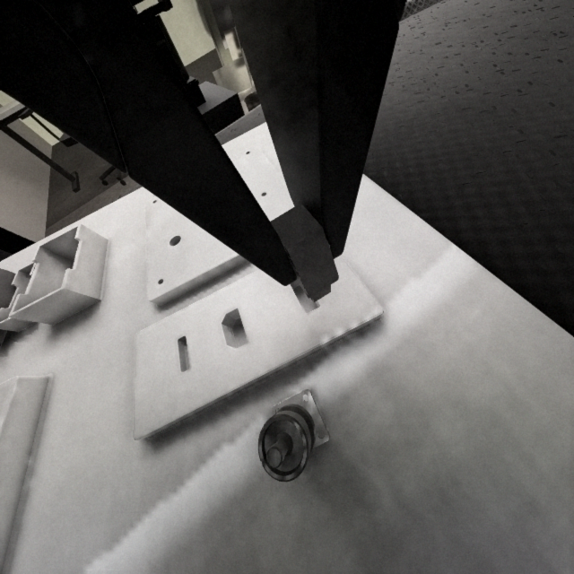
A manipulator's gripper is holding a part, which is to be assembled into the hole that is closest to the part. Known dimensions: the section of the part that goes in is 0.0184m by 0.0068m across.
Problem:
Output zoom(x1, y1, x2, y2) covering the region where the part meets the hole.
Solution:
zoom(230, 170, 420, 360)
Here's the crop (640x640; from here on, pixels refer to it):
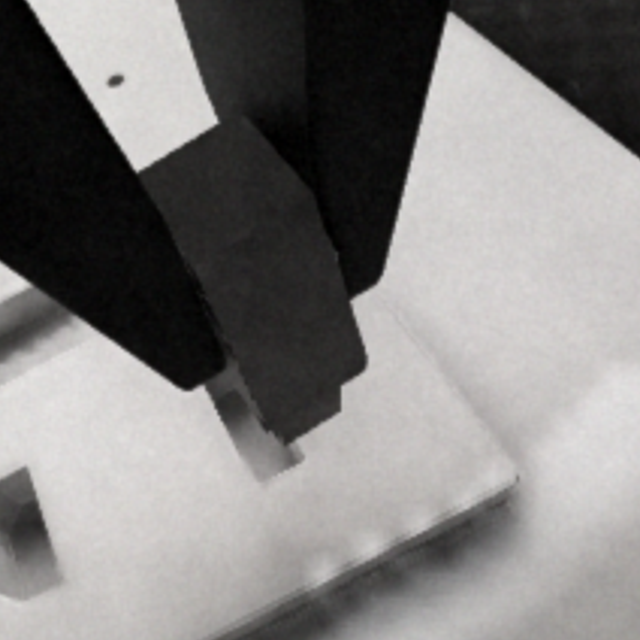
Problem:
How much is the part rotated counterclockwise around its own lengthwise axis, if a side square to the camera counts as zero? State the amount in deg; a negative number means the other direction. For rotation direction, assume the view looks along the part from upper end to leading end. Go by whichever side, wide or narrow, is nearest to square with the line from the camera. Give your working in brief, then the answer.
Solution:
Across its leading end, its midline runs from (235, 378) to (289, 344)
Square to the camera, that would run from (231, 369) to (294, 352)
So it's rolled about 19° counterclockwise
=> 19
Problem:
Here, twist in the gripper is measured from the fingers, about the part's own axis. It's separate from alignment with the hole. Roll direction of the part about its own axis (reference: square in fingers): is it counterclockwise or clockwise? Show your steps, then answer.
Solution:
Across its leading end, its midline runs from (235, 378) to (289, 344)
Square in the fingers, that would run from (234, 377) to (290, 345)
So it's rolled about 2° counterclockwise
=> counterclockwise
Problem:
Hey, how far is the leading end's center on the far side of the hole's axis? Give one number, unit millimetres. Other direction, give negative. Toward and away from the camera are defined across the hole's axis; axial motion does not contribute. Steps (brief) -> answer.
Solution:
Leading end at (262, 361), hole at (248, 414)
Gap along the axis ≈ 21.7 mm
Pushed straight in, it lands at (282, 437)
Its miss has a component of 32.1 px towards the camera
Scale that way ≈ 6.68 px/mm
Offset = 32.1 / 6.68 = 4.8 mm
=> -4.8
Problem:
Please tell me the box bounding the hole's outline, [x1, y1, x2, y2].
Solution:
[196, 349, 306, 486]
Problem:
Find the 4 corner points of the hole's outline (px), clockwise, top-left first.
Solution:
(196, 373), (242, 349), (306, 460), (255, 486)
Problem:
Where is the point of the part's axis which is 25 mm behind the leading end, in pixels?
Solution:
(218, 191)
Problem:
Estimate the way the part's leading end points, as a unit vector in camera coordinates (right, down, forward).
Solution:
[0.22, 0.41, 0.89]
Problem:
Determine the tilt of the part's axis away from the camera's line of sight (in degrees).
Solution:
28°
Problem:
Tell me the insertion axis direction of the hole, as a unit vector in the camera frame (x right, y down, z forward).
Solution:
[0.23, 0.43, 0.88]
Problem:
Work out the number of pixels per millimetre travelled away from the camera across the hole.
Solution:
6.5
